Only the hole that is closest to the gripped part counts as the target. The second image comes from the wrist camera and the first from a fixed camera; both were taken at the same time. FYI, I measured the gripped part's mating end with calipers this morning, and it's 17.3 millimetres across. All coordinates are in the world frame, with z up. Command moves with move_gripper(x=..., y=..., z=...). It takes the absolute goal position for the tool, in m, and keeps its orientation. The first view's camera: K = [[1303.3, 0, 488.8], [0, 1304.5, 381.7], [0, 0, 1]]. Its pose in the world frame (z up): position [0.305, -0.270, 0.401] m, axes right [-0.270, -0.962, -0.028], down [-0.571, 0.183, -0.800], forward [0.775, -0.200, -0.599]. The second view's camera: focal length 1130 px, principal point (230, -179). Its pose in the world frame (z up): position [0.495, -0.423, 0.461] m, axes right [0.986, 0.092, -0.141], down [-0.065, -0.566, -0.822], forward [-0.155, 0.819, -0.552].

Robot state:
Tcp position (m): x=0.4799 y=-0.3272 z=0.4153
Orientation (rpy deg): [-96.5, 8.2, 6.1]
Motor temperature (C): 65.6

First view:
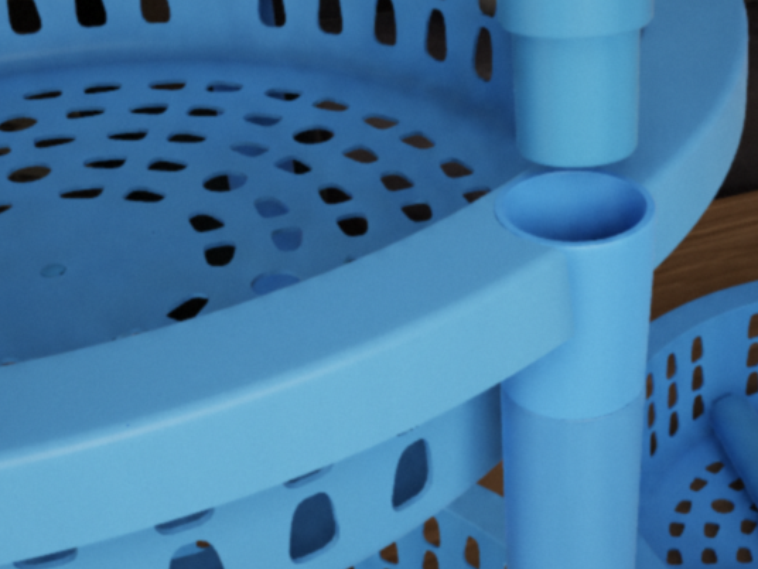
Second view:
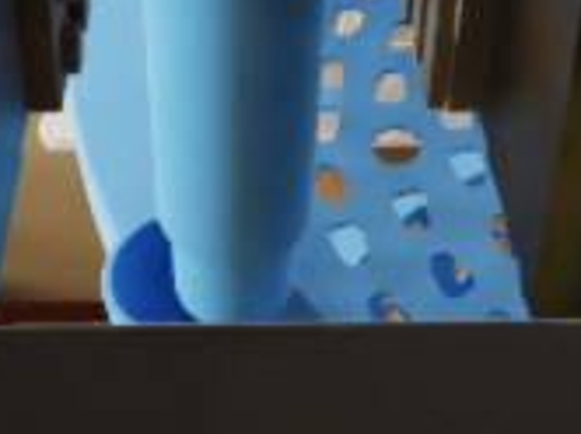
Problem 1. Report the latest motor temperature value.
65.6 C
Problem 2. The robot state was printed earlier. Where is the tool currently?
x=0.4799 y=-0.3272 z=0.4153
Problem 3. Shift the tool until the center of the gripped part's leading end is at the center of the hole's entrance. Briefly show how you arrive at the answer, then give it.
Now at x=0.4799 y=-0.3272 z=0.4153
Move by x=-0.0098 y=0.0037 z=-0.0033
x: 0.4799 - 0.0098 = 0.4701
y: -0.3272 + 0.0037 = -0.3235
z: 0.4153 - 0.0033 = 0.4120
Final answer: move_gripper(x=0.4701, y=-0.3235, z=0.4120)
